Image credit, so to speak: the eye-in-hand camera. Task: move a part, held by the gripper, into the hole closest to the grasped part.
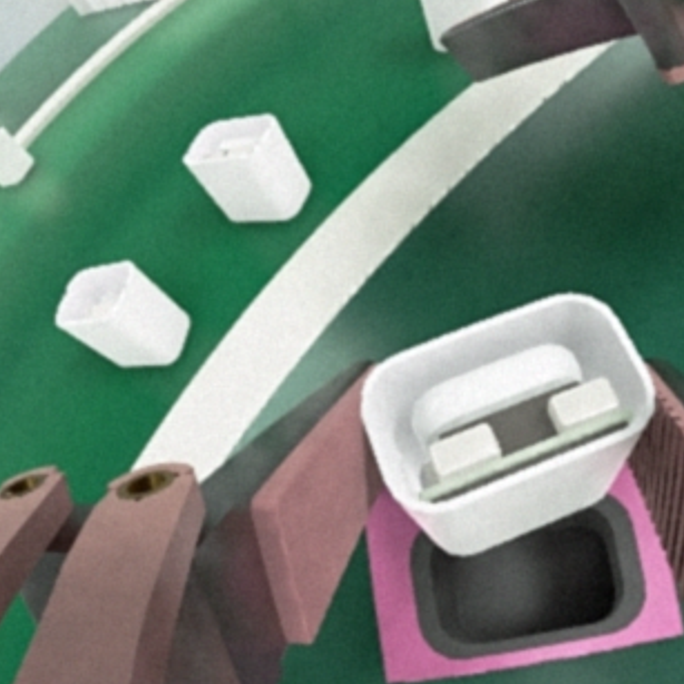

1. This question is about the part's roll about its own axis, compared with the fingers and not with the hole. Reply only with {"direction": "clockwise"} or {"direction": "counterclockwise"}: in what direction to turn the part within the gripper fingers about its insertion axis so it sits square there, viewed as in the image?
{"direction": "clockwise"}

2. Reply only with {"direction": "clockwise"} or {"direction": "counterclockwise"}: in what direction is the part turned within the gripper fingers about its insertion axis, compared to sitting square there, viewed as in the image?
{"direction": "counterclockwise"}

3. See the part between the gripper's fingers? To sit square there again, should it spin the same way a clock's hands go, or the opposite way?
It should spin the same way as a clock's hands, by 22.8°.

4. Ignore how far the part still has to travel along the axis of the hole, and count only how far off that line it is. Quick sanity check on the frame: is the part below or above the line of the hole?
Above

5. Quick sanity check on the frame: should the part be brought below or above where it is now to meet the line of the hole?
Below

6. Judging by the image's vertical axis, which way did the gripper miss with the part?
Up

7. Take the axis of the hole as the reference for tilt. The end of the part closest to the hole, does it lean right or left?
It leans left.

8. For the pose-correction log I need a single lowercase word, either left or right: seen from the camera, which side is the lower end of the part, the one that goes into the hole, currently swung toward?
left

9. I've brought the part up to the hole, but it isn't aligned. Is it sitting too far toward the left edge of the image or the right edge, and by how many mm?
The left edge, 2 mm

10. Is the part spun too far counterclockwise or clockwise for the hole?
Counterclockwise

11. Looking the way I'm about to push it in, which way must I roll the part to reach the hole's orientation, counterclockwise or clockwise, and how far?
Clockwise, 13.2°.

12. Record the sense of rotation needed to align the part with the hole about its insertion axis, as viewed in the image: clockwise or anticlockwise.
clockwise
